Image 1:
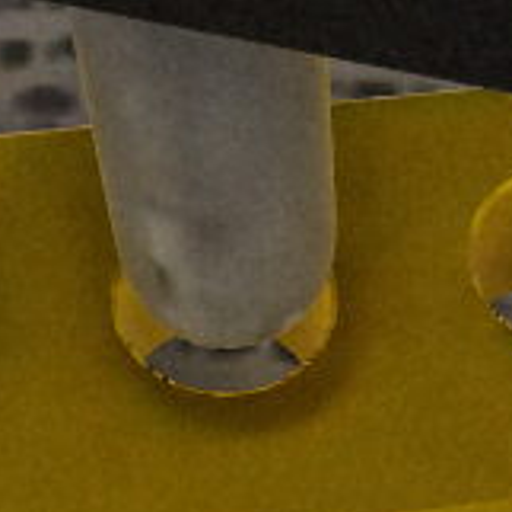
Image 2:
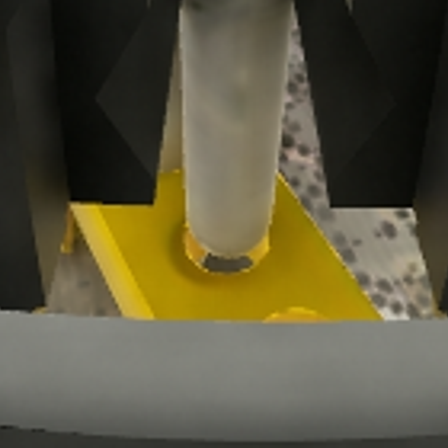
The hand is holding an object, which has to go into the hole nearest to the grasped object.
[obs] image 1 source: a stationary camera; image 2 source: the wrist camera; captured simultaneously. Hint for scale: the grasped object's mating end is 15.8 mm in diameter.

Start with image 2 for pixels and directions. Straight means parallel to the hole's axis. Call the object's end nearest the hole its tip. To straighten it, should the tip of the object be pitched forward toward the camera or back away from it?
The tip should be pitched back away from the camera.
